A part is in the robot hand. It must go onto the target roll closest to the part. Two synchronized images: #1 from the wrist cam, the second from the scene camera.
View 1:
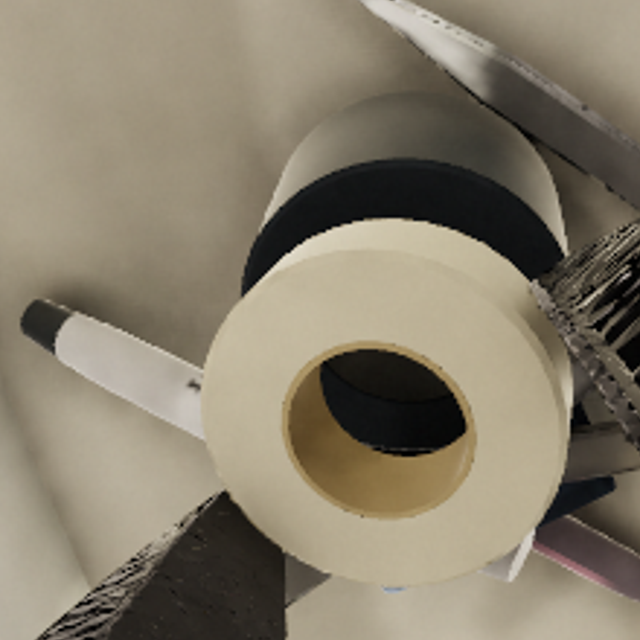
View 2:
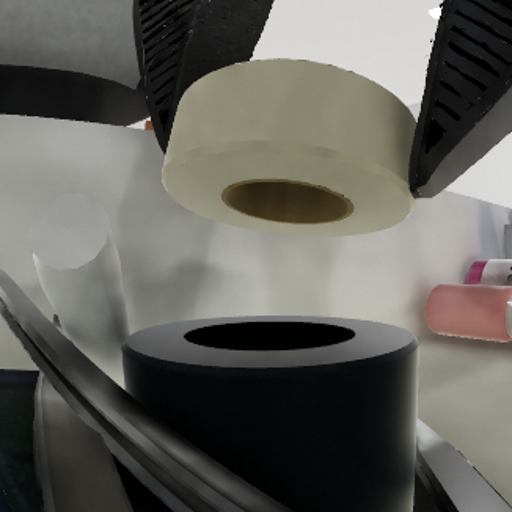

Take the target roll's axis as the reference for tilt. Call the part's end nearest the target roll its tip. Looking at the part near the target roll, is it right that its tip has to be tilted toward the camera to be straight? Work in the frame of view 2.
No
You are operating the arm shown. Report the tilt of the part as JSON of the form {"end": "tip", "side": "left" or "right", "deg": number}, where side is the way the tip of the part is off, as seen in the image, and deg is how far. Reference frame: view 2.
{"end": "tip", "side": "left", "deg": 6}
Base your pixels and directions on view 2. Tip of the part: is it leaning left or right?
Left.
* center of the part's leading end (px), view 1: (400, 383)
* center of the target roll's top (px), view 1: (406, 319)
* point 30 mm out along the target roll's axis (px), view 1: (393, 430)
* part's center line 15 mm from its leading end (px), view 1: (378, 430)
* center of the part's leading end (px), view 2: (287, 205)
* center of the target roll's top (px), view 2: (269, 332)
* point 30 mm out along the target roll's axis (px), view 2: (270, 169)
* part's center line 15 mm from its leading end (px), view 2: (296, 133)
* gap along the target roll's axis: 23.5 mm
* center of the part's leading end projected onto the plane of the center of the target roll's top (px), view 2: (287, 331)
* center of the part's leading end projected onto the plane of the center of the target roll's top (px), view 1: (409, 300)
